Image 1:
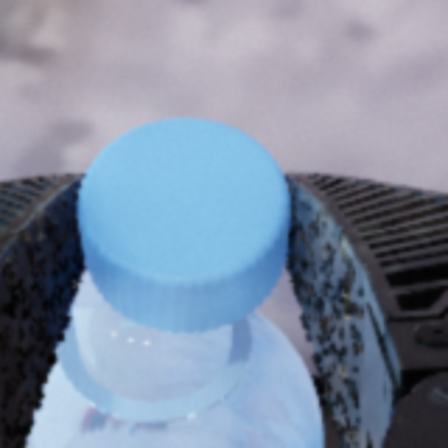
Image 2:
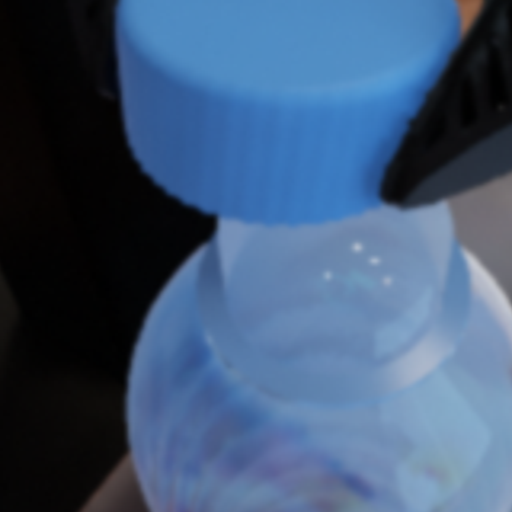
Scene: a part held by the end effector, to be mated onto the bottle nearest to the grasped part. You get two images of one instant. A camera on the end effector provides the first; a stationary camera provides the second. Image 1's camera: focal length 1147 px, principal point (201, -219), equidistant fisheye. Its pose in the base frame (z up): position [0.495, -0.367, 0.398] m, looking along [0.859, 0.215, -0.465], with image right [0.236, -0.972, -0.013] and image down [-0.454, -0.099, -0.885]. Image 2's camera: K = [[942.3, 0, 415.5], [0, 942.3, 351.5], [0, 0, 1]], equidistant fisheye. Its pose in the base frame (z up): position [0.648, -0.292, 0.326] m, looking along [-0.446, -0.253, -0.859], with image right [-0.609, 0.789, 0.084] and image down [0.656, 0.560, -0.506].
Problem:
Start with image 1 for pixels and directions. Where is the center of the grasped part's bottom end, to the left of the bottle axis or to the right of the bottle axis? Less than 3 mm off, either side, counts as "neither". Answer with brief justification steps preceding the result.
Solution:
Lower end at (186, 247), bottle at (151, 303)
Gap along the axis ≈ 14.5 mm
Pushed straight on, it lands at (188, 302)
Its miss has a component of 36.1 px to the right
Scale that way ≈ 6.32 px/mm
Offset = 36.1 / 6.32 = 5.7 mm
Final answer: right
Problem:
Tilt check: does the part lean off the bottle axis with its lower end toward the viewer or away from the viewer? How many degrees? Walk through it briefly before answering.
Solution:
Lower end at (186, 247)
10 mm back along its center line: (184, 210)
If it were straight, that would be at (184, 204)
The difference has a component of 5.7 px toward the viewer
At about 5.14 px/mm, that's 5.7 / 5.14 = 1.1 mm
Its rear end leans asin(1.1 / 10) = 6° that way, so its lower end points away from the viewer
Final answer: away, 6°
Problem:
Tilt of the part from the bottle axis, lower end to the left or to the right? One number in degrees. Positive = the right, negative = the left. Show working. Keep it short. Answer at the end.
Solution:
Lower end at (186, 247)
10 mm back along its center line: (184, 210)
If it were straight, that would be at (184, 204)
The difference has a component of 0.9 px to the left
At about 6.97 px/mm, that's 0.9 / 6.97 = 0.1 mm
Its rear end leans asin(0.1 / 10) = 1° that way, so its lower end points to the right
Final answer: 1
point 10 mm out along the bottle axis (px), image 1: (149, 266)
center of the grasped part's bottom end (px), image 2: (283, 113)
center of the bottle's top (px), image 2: (335, 225)
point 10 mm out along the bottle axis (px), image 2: (336, 162)
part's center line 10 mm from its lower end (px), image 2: (288, 27)
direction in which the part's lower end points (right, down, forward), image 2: [-0.13, 0.59, 0.80]
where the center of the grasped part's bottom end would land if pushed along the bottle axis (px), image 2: (287, 207)
